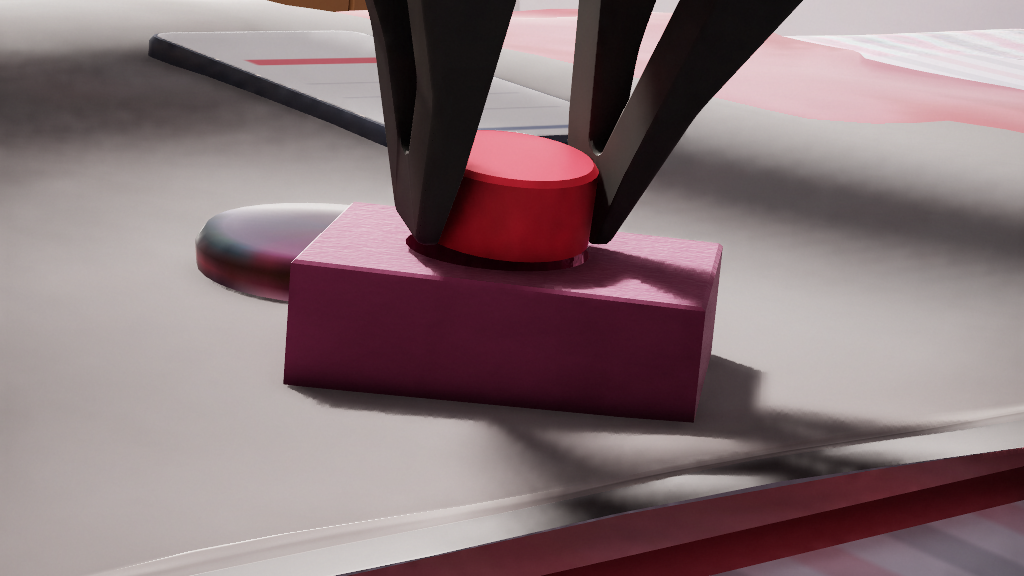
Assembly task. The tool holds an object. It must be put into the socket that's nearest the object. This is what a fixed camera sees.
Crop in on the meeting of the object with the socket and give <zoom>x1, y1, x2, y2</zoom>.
<zoom>320, 40, 670, 390</zoom>
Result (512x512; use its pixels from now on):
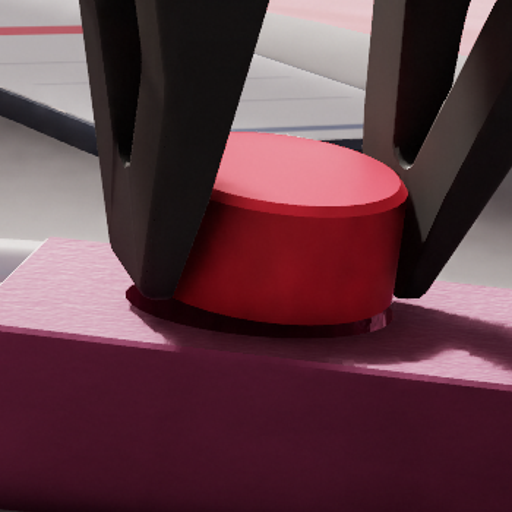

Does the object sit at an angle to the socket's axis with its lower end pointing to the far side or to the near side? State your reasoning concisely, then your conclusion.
If it were straight, the object would be seen about 77° from end-on
It's seen about 72° from end-on
Its back end leans 77 - 72 = 5° to the near side, so its lower end points to the far side
So: far side

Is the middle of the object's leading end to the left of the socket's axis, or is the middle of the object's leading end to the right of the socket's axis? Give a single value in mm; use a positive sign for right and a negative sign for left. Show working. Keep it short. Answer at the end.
Lower end at (266, 280), socket at (259, 303)
Gap along the axis ≈ 3.3 mm
Pushed straight in, it lands at (264, 307)
Its miss has a component of 4.9 px right
Scale that way ≈ 8.44 px/mm
Offset = 4.9 / 8.44 = 0.6 mm
So: 0.6

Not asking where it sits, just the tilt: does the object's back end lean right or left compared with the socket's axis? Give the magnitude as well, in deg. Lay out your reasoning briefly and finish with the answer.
Lower end at (266, 280)
10 mm back along its center line: (277, 200)
If it were straight, that would be at (273, 198)
The difference has a component of 3.9 px right
At about 8.54 px/mm, that's 3.9 / 8.54 = 0.5 mm
Its back end leans asin(0.5 / 10) = 3° that way, so its lower end points left
So: right, 3°

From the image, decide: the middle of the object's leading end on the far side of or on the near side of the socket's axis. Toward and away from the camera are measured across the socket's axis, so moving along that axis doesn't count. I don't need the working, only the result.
near side

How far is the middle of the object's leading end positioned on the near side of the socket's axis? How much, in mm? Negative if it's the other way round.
1.7
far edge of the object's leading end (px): (270, 242)
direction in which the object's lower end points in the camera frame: [-0.13, 0.93, 0.34]
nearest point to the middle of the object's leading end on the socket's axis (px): (262, 277)
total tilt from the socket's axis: 6°
